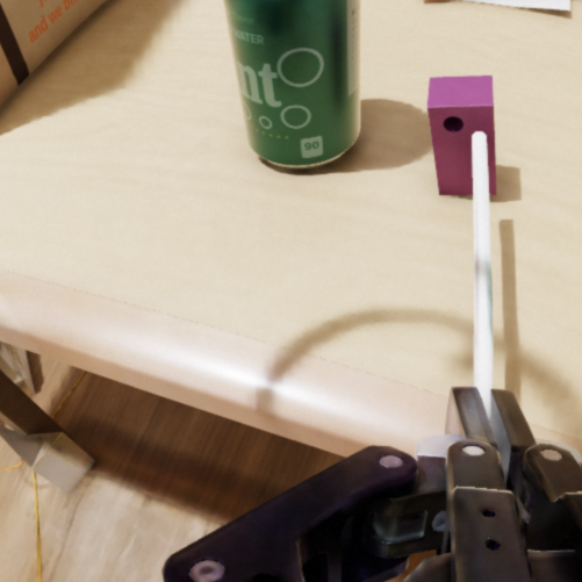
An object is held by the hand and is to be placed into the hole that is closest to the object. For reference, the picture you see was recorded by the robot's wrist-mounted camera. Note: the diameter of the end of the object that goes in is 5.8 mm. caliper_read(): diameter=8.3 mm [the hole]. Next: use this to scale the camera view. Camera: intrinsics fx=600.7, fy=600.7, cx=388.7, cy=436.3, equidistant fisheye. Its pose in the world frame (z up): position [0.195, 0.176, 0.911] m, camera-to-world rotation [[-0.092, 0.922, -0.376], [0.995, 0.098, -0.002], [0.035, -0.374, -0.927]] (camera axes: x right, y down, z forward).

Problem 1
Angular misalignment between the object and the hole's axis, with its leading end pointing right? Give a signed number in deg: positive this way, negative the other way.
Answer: -1.3
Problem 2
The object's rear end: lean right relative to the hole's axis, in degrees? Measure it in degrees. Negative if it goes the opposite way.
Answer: 1.3
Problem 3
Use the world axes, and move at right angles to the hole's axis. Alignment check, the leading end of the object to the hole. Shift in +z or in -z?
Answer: -z
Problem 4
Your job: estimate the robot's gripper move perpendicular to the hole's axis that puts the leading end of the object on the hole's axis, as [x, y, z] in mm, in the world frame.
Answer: [0.0, -9.8, -5.2]
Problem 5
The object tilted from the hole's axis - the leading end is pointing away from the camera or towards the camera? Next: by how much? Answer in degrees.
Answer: 0.2° away
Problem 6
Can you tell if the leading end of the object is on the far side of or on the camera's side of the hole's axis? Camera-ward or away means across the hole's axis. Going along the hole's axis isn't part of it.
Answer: Camera's side
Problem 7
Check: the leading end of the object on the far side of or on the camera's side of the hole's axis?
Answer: Camera's side
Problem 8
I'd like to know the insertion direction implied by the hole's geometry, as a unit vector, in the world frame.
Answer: [-1.00, 0.00, 0.00]
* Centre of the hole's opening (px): [453, 124]
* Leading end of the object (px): [479, 137]
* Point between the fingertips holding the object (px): [476, 420]
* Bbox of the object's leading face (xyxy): [471, 131, 486, 142]
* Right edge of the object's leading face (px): [486, 137]
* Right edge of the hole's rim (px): [463, 124]
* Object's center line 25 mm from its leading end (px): [480, 178]
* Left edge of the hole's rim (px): [443, 124]
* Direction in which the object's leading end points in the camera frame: [0.07, -0.92, 0.38]
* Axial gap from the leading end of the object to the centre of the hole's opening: 13.1 mm
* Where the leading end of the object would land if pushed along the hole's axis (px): [478, 117]
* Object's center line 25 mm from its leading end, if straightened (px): [479, 179]
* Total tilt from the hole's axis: 1.3°
